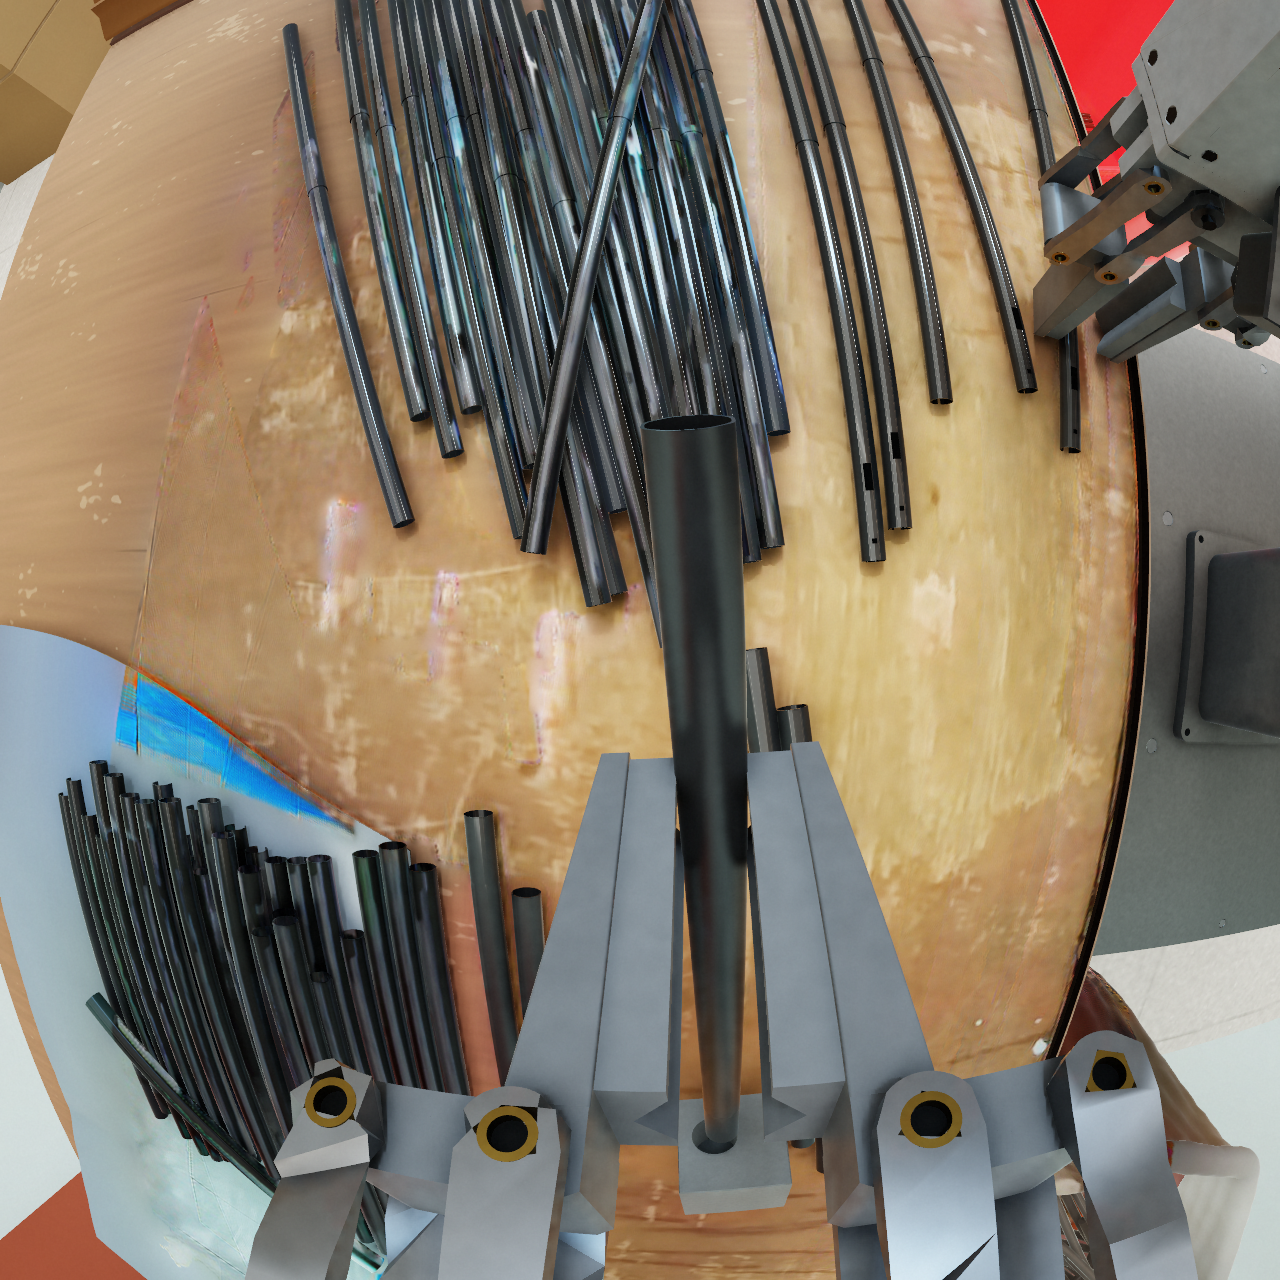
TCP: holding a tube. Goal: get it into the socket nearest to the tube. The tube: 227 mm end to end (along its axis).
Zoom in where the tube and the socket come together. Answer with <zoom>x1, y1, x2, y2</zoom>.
<zoom>650, 1070, 770, 1190</zoom>
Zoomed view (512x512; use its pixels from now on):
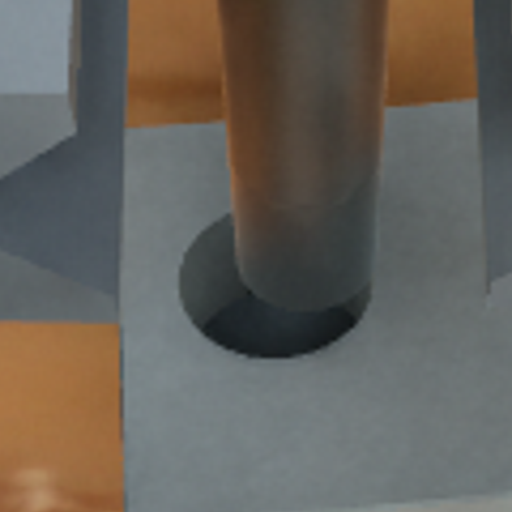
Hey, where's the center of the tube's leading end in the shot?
(307, 257)
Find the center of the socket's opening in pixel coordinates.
(276, 280)
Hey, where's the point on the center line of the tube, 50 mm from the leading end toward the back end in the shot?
(303, 46)
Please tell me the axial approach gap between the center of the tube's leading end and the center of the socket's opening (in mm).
17.8 mm
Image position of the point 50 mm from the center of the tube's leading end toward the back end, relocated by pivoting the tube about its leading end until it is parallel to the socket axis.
(300, 40)
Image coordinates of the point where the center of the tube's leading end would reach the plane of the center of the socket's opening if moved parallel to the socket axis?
(308, 316)
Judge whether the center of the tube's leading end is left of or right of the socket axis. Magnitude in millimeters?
right, 2.7 mm
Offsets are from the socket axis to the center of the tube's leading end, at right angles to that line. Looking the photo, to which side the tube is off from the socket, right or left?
Right
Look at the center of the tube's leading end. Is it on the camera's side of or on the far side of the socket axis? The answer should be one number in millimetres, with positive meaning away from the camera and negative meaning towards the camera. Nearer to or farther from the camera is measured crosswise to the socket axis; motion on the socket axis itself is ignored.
-3.9
